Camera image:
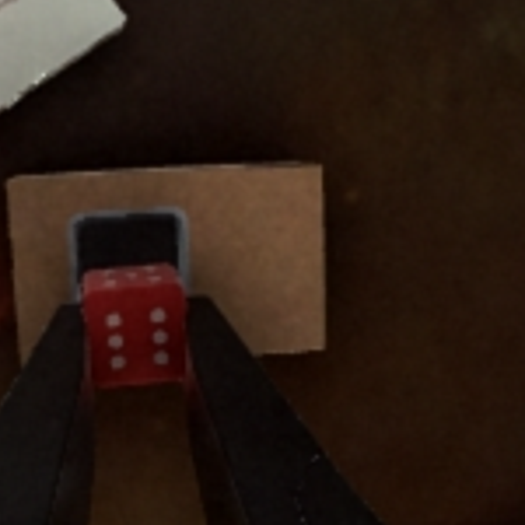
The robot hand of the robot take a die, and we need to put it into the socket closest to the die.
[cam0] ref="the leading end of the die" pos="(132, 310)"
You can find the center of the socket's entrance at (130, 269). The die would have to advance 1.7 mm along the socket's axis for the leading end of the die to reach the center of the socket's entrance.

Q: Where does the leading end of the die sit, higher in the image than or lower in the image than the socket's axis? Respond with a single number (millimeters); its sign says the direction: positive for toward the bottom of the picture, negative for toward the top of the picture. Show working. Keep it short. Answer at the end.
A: Leading end at (132, 310), socket at (130, 269)
Gap along the axis ≈ 1.7 mm
Pushed straight in, it lands at (131, 308)
Its miss has a component of 38.4 px toward the bottom of the picture
Scale that way ≈ 6.42 px/mm
Offset = 38.4 / 6.42 = 6.0 mm
So: 6.0
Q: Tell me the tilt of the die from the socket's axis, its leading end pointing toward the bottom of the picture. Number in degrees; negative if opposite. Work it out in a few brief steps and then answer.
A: Leading end at (132, 310)
10 mm back along its center line: (136, 330)
If it were straight, that would be at (135, 324)
The difference has a component of 5.7 px toward the bottom of the picture
At about 6.96 px/mm, that's 5.7 / 6.96 = 0.8 mm
Its rear end leans asin(0.8 / 10) = 5° that way, so its leading end points toward the top of the picture
So: -5
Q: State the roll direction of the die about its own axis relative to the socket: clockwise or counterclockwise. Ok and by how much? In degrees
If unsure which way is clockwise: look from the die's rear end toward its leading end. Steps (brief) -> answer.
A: Across its leading end, its midline runs from (86, 314) to (178, 305)
Matched to the socket, that would run from (86, 313) to (178, 307)
So it's rolled about 2° counterclockwise
So: 2 deg counterclockwise
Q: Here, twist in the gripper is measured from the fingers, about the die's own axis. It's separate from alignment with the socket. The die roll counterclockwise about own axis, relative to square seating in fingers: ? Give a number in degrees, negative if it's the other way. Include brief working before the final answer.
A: Across its leading end, its midline runs from (86, 314) to (178, 305)
Square in the fingers, that would run from (86, 313) to (178, 307)
So it's rolled about 2° counterclockwise
So: 2
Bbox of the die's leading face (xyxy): [81, 260, 181, 358]
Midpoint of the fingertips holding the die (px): (126, 324)
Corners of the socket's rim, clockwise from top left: (72, 218), (181, 212), (186, 319), (79, 326)
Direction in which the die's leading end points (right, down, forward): [-0.07, -0.27, 0.96]
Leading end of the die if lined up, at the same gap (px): (130, 271)
